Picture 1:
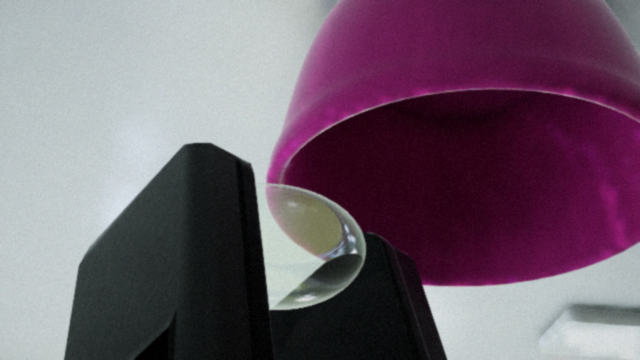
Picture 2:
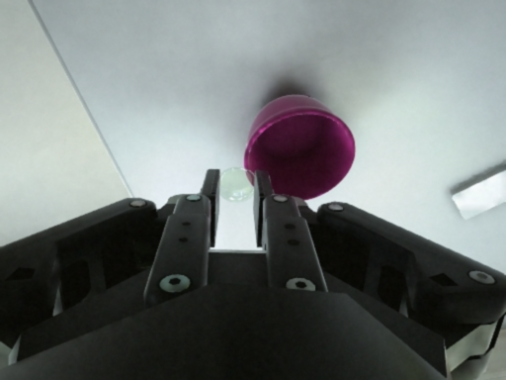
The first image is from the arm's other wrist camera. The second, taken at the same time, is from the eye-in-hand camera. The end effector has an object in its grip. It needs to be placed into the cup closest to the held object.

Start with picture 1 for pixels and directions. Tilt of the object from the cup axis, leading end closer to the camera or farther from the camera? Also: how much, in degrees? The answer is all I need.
6° farther
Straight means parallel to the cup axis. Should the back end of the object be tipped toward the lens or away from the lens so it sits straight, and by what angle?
Away from the lens, 6°
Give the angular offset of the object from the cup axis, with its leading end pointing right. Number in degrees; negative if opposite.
-1
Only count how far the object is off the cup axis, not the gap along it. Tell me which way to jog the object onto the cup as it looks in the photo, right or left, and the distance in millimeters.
Right, 23 millimeters
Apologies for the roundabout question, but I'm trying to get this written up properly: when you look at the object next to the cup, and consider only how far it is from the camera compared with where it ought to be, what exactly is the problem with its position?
It's too close to the camera
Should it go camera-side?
No.
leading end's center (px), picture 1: [273, 227]
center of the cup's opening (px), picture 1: [467, 209]
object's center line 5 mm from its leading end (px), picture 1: [269, 268]
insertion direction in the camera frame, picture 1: [0.05, -0.86, 0.51]
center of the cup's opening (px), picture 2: [300, 161]
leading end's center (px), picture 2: [236, 181]
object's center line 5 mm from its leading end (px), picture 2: [236, 187]
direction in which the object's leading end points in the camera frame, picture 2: [-0.03, -0.58, 0.81]
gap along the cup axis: 16 mm
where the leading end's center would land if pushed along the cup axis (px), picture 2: [235, 162]
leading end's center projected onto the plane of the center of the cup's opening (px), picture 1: [285, 109]
